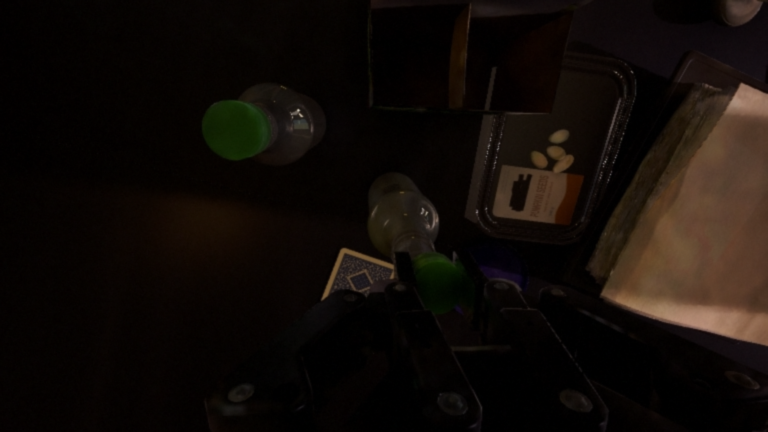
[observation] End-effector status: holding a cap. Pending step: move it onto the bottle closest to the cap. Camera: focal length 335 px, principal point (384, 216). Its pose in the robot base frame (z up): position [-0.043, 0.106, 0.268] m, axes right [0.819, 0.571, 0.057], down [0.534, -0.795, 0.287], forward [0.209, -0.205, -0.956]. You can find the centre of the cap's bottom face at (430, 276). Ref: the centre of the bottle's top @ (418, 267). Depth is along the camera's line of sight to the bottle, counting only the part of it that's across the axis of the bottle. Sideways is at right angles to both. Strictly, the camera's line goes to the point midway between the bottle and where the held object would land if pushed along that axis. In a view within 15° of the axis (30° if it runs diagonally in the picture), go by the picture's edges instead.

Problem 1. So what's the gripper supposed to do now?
Tilt the cap's rear end 8° further from the camera, pivoting on its leading end. Move the cap 4 mm to the left and 4 mm nearer to the camera. Then guide it straight on.

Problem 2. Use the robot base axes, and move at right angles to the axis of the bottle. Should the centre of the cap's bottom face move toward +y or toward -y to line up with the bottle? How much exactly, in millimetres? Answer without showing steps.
-y, 1 mm

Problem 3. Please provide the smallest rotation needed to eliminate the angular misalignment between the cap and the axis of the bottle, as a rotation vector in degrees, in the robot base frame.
[6, 6, 0]

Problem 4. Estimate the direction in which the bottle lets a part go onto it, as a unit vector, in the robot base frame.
[0.00, 0.00, -1.00]
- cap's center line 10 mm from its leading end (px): (434, 282)
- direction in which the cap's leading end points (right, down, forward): [-0.03, -0.15, 0.99]
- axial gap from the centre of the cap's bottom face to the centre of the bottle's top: 5 mm
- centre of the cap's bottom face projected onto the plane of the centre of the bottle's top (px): (428, 271)
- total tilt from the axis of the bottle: 8°
